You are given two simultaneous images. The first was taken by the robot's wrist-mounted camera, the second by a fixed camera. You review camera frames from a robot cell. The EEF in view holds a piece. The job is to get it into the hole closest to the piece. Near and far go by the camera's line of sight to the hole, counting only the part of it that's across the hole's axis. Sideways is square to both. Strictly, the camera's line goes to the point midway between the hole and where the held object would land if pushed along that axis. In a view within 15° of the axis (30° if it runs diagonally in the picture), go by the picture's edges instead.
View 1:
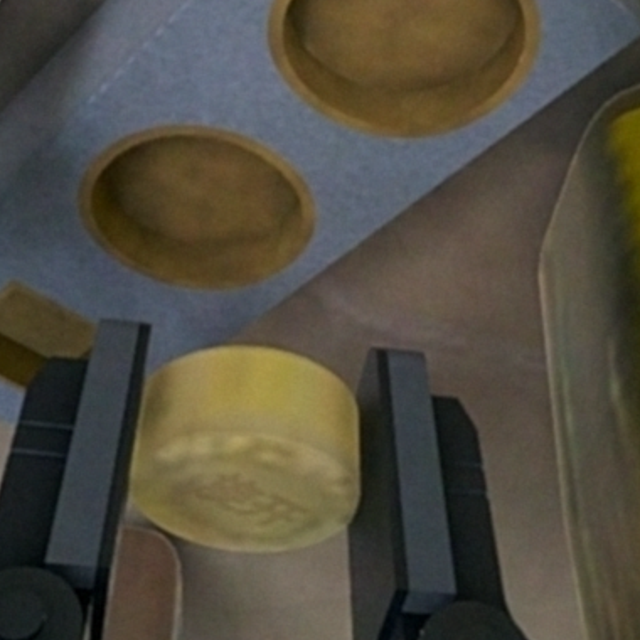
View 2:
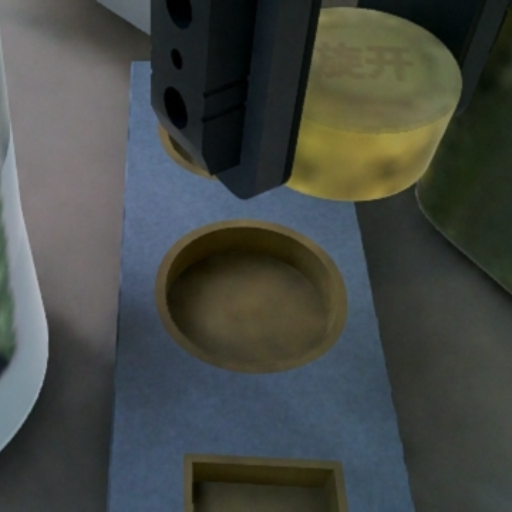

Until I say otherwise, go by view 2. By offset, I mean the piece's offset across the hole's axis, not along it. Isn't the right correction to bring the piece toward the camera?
Yes
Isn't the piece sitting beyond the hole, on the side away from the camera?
Yes
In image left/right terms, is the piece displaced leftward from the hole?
No
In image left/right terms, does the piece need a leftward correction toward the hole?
Yes
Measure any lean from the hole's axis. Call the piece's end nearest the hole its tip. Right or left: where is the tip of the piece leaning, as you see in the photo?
left
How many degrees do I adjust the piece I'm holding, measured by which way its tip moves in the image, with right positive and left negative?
2°
